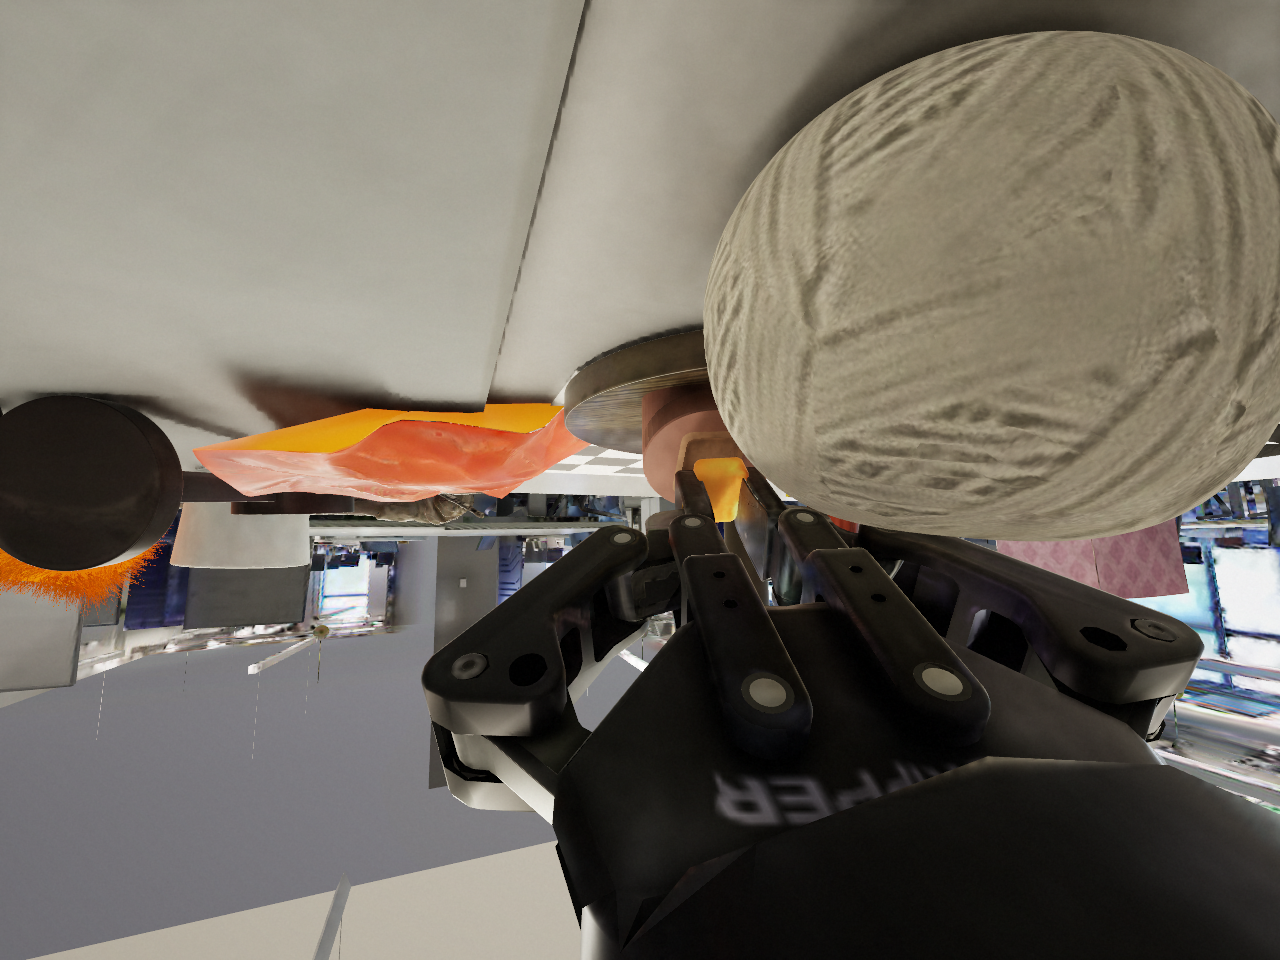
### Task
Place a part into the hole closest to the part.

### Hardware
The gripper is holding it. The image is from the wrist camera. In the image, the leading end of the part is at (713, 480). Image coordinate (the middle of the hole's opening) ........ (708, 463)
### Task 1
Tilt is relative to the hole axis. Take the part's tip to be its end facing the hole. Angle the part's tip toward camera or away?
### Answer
toward

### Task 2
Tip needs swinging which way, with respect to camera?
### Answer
Toward the camera.
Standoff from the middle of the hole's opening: 9 mm
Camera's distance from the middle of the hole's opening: 17.8 cm
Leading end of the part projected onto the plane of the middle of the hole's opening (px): (710, 462)
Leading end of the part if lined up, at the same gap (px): (711, 481)
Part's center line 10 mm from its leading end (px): (718, 498)
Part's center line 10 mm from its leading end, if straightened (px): (717, 500)

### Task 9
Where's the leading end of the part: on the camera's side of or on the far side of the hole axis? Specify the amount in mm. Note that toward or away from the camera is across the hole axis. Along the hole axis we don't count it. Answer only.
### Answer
0 mm

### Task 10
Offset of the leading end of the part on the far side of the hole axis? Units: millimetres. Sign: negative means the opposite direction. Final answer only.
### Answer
0

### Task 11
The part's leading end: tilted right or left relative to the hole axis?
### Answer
Left

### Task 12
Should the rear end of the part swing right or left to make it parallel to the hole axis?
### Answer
Left
